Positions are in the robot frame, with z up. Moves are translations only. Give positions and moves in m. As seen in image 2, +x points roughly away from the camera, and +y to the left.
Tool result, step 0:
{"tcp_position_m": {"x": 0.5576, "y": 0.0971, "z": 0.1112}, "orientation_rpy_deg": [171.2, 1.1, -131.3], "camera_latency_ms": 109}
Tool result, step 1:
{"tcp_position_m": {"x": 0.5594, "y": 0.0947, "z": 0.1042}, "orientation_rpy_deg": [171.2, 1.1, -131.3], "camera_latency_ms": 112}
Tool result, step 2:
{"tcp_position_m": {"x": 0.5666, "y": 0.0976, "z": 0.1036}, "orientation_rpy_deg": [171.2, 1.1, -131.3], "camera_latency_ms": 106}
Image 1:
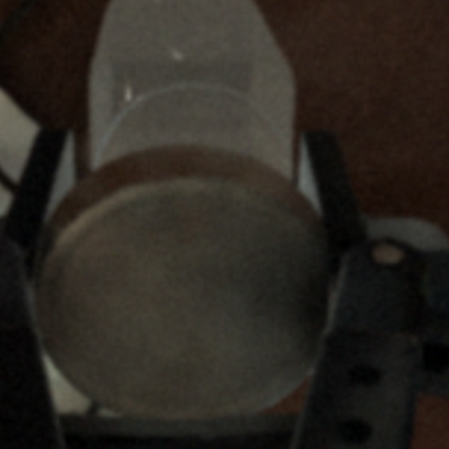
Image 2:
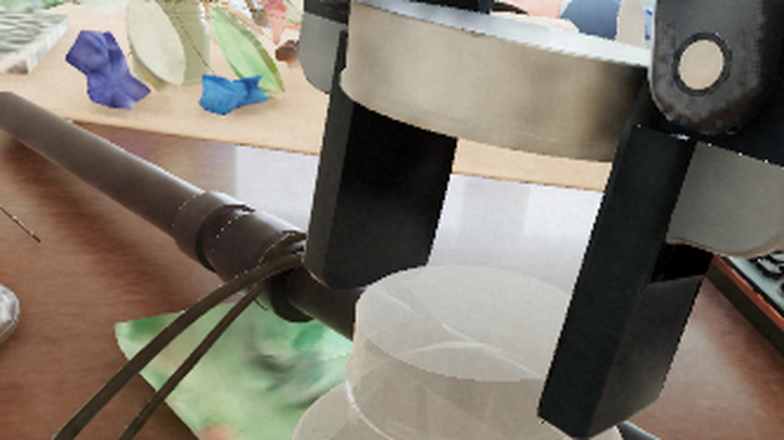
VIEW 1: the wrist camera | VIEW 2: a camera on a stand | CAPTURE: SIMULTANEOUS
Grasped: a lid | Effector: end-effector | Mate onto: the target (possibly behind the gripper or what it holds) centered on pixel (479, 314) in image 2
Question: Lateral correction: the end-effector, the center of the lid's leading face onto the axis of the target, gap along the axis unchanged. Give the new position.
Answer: {"x": 0.5678, "y": 0.0992, "z": 0.1036}
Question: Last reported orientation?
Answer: [171.2, 1.1, -131.3]
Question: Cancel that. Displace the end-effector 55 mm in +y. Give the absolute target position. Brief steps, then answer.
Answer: Now at {"x": 0.5666, "y": 0.0976, "z": 0.1036}
Move by {"x": 0.0000, "y": 0.0550, "z": 0.0000}
x: 0.5666 + 0.0000 = 0.5666
y: 0.0976 + 0.0550 = 0.1526
z: 0.1036 + 0.0000 = 0.1036
So: {"x": 0.5666, "y": 0.1526, "z": 0.1036}
